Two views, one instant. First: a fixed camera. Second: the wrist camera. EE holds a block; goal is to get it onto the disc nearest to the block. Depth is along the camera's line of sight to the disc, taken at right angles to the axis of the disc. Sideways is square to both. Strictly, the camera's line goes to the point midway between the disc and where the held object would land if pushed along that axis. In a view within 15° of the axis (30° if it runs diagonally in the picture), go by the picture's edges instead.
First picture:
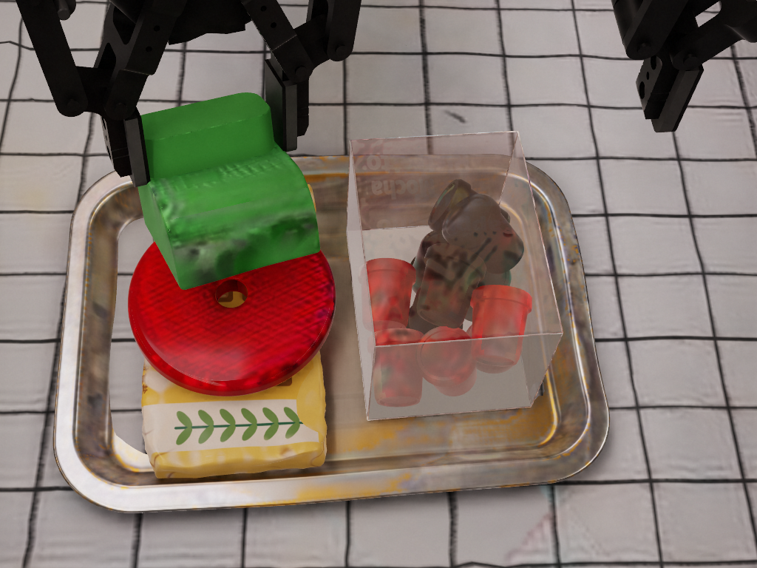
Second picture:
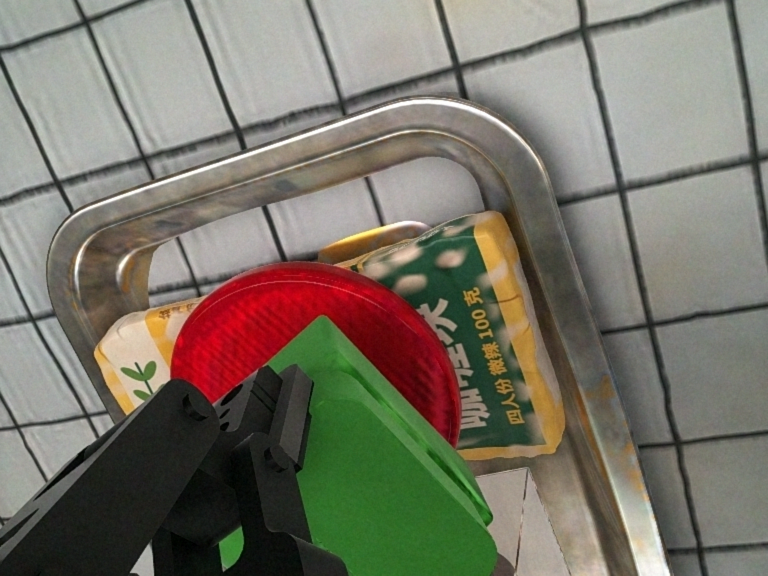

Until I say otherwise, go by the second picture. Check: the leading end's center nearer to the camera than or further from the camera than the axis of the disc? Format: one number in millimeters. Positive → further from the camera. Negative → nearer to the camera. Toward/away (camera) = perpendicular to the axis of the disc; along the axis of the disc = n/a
-8.0
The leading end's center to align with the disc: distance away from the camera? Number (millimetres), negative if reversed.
8.0
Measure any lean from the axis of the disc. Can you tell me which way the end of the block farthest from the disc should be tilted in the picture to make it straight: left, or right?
Left
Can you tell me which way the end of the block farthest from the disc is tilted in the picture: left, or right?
Right
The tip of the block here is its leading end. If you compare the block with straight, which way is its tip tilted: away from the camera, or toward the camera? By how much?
Away from the camera, 22 degrees
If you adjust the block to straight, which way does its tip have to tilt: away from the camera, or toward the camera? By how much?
Toward the camera, 22 degrees
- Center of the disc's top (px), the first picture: [230, 293]
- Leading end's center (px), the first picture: [231, 238]
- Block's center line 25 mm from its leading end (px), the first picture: [223, 189]
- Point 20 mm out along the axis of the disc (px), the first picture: [227, 271]
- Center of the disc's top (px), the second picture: [304, 410]
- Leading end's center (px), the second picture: [316, 461]
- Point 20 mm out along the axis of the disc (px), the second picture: [283, 446]
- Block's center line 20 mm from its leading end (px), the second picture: [322, 493]
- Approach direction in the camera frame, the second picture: [0.23, -0.41, 0.88]
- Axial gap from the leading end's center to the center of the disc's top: 27.6 mm
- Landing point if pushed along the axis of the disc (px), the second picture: [342, 409]
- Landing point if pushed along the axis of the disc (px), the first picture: [235, 269]
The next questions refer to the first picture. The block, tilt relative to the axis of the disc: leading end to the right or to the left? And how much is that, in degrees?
Right, 1°
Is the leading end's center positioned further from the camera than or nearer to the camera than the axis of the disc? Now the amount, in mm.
Further, 12.8 mm
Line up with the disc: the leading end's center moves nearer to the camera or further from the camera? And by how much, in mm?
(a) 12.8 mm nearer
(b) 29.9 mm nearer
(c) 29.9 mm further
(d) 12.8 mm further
a
